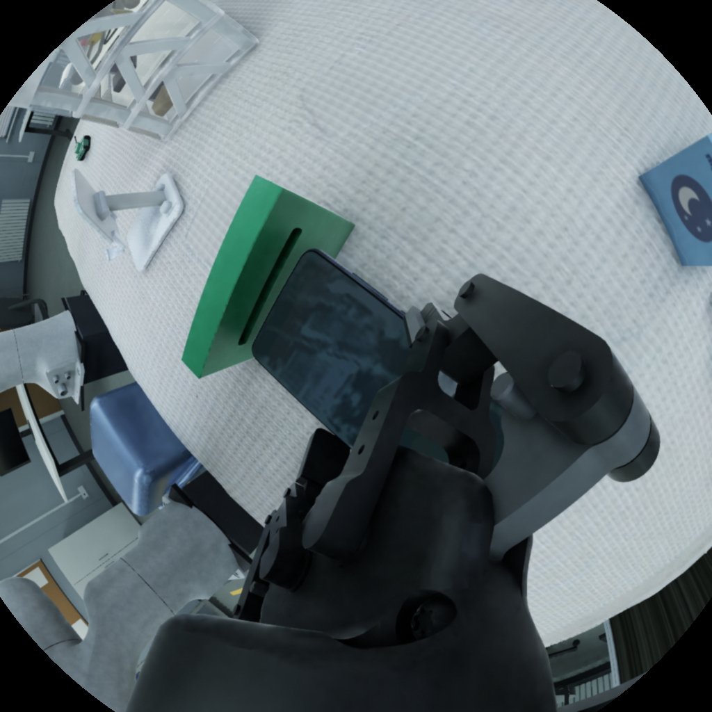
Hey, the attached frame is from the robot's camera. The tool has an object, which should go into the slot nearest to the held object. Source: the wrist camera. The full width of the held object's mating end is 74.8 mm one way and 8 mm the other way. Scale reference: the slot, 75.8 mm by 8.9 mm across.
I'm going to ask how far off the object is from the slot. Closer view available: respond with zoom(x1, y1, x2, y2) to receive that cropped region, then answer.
zoom(160, 130, 420, 390)
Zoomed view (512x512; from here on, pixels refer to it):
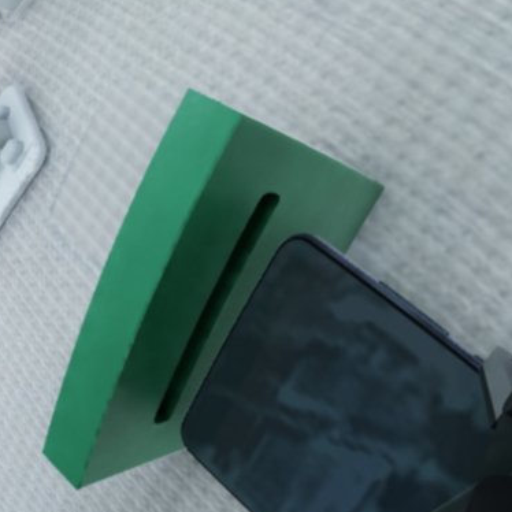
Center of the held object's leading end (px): (230, 335)
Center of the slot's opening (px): (209, 315)
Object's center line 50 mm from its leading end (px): (360, 449)
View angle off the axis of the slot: 60°
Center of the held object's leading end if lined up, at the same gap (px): (223, 325)
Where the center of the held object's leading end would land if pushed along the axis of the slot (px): (217, 325)
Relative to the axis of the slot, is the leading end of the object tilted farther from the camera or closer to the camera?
Farther
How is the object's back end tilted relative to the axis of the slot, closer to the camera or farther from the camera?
Closer
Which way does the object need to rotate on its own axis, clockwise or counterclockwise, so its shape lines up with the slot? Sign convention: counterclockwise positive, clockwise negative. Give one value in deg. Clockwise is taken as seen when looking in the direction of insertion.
0
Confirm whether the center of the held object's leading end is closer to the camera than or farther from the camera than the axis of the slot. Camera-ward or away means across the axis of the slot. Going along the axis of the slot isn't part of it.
Farther
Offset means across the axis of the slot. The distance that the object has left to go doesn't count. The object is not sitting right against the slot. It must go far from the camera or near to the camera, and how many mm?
Near to the camera, by 6.9 mm.
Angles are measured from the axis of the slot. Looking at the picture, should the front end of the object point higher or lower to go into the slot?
lower
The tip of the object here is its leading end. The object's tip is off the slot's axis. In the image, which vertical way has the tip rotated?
Up
